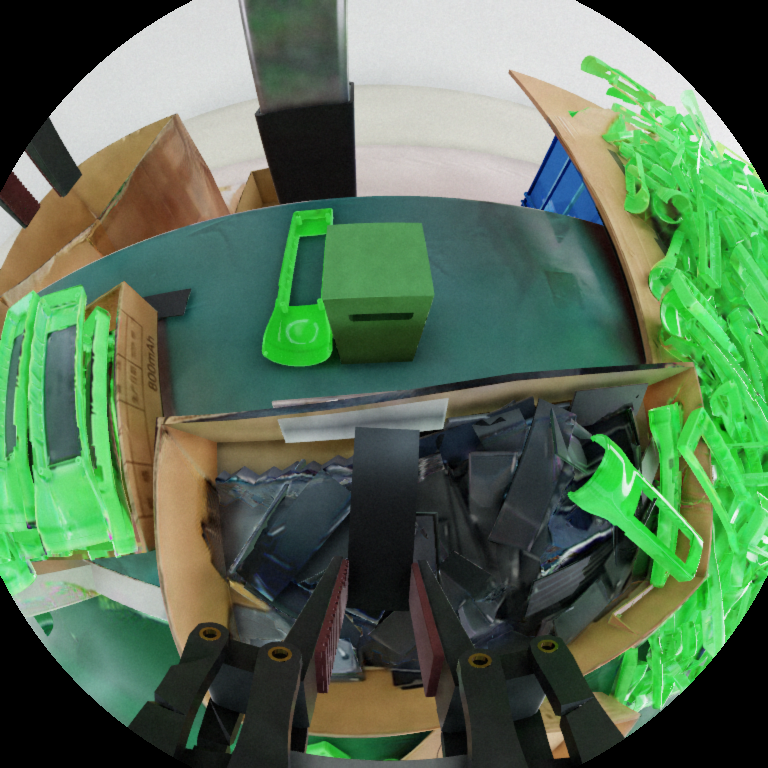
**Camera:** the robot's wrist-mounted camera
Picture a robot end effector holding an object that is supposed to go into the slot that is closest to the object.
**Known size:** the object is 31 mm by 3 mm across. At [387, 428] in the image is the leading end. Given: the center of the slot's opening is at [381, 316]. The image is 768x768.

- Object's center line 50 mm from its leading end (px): [382, 531]
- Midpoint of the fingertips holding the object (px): [379, 581]
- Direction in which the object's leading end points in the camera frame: [0.05, -0.96, 0.27]
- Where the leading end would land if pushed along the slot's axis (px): [380, 314]
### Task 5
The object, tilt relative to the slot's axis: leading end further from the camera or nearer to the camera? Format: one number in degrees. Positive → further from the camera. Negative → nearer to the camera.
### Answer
-1
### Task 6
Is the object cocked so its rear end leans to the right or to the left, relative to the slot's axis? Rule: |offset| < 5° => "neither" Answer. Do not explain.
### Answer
Left
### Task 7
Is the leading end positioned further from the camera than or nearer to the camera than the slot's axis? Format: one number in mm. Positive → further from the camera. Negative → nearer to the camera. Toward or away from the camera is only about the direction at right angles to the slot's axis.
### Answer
-2.8
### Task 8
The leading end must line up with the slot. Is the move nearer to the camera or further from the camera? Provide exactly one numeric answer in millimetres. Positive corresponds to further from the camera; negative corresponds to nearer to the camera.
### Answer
2.8
